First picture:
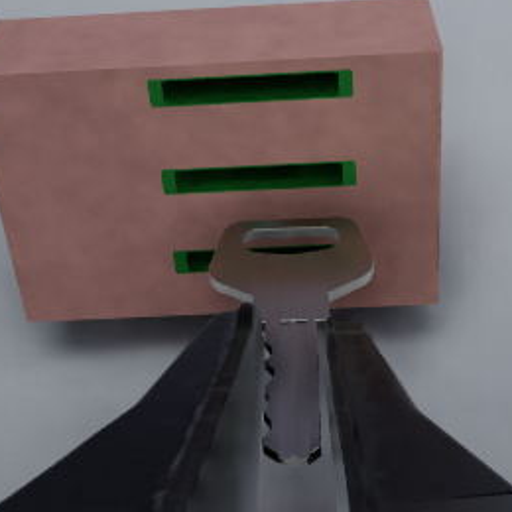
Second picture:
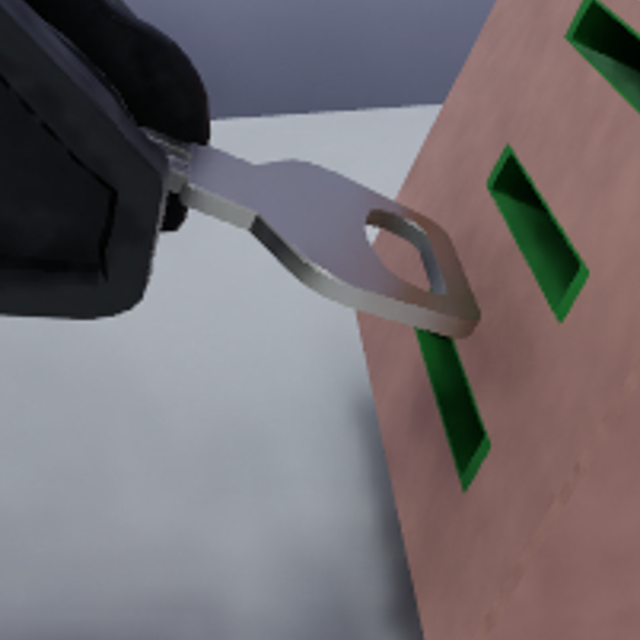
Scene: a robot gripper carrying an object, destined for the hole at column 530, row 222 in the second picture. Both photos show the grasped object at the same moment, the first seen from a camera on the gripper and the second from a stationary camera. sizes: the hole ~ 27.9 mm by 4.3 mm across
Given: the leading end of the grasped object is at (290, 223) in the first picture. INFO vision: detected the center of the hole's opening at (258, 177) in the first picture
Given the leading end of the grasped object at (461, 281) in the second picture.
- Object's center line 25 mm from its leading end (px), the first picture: (290, 324)
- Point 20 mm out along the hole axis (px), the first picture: (254, 251)
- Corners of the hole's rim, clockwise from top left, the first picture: (173, 171), (342, 162), (343, 184), (176, 192)
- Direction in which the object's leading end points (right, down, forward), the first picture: [0.00, -0.50, 0.86]
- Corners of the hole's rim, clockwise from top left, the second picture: (510, 151), (581, 265), (556, 310), (490, 189)
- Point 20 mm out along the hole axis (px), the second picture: (327, 137)
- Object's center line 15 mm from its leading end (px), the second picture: (302, 217)
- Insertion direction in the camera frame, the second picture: [0.89, 0.37, 0.27]
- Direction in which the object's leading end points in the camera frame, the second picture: [0.89, 0.37, 0.28]
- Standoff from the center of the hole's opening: 5 mm
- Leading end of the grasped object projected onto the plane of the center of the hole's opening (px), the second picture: (511, 301)
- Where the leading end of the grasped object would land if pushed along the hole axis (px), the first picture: (290, 205)
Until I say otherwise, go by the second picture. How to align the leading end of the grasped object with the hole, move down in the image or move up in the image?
Up
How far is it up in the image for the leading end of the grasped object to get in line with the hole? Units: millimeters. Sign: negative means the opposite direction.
7
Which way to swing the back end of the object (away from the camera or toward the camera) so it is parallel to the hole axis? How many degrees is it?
0 deg
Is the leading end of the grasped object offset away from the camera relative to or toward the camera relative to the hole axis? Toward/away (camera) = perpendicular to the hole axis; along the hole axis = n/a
Toward
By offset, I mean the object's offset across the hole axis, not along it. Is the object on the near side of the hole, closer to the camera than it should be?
Yes
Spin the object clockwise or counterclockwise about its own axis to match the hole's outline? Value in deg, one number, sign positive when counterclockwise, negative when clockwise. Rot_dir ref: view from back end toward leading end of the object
1
